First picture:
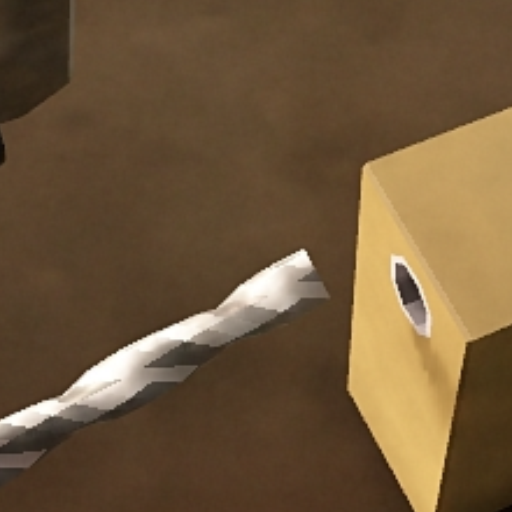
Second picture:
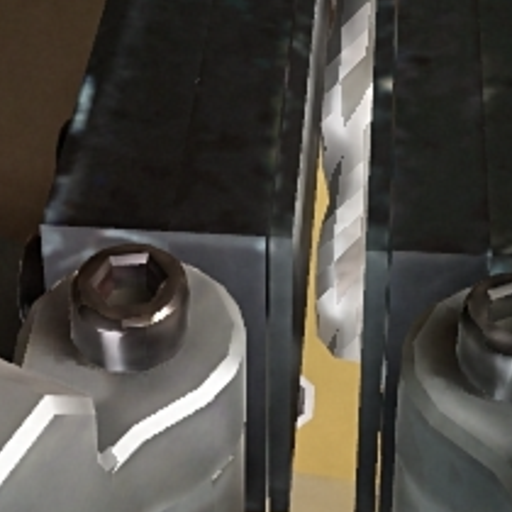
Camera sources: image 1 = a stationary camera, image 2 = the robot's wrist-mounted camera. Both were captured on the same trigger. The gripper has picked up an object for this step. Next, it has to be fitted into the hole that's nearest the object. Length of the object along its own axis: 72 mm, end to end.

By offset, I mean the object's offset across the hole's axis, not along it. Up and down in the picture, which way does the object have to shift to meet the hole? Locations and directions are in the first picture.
Down

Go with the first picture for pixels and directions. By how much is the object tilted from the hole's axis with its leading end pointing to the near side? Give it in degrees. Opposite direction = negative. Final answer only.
11

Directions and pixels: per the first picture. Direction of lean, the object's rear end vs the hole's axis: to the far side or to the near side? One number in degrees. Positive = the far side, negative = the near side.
11

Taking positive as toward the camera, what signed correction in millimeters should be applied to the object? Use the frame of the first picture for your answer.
+4.2 mm

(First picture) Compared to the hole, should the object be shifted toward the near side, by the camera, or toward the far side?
Toward the near side, 4.2 mm.

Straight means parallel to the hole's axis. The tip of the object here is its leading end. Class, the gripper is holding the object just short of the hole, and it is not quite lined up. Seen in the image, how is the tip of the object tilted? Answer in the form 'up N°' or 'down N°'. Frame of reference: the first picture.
up 7°

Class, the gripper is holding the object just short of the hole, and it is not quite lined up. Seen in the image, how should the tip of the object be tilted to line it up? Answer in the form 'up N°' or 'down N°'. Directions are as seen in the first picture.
down 7°
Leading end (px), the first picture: [316, 274]
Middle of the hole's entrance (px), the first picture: [410, 295]
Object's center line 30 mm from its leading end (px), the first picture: [48, 424]
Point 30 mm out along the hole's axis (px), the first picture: [124, 414]
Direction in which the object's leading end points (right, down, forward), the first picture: [0.87, -0.49, 0.12]
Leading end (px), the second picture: [345, 344]
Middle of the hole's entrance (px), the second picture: [267, 399]
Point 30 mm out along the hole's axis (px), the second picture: [266, 138]
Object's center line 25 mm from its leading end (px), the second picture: [353, 84]
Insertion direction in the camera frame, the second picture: [-0.01, 0.88, 0.47]
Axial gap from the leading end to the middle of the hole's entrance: 6.9 mm
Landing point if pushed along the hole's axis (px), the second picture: [343, 399]
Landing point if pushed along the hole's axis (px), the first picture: [378, 249]

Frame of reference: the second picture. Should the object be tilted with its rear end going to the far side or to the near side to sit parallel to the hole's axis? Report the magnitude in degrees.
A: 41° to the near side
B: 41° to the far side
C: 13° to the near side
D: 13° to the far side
C

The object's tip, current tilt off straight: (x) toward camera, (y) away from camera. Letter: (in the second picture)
x
